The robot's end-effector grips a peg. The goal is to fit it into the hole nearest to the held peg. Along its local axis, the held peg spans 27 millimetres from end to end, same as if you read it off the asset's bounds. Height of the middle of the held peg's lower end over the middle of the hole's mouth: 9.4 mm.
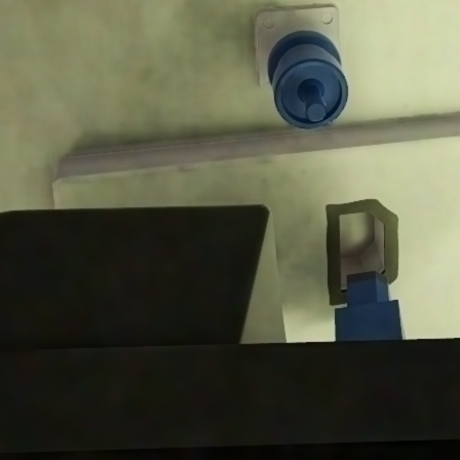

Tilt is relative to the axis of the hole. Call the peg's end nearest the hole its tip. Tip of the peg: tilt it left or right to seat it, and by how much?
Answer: Left by 11°
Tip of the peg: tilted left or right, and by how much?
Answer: Right by 11°
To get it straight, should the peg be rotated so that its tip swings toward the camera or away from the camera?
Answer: Away from the camera
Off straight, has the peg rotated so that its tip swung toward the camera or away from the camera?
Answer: Toward the camera
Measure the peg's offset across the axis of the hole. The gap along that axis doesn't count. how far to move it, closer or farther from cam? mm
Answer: closer, 5.5 mm
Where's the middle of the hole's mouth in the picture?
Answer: [362, 251]
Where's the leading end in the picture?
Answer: [372, 303]
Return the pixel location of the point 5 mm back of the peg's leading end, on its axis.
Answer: [373, 323]
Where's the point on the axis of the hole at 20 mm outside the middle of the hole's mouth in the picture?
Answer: [382, 314]
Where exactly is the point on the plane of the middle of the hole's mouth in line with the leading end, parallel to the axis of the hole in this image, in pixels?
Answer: [364, 275]
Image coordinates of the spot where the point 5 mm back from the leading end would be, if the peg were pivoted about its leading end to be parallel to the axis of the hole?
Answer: [377, 320]
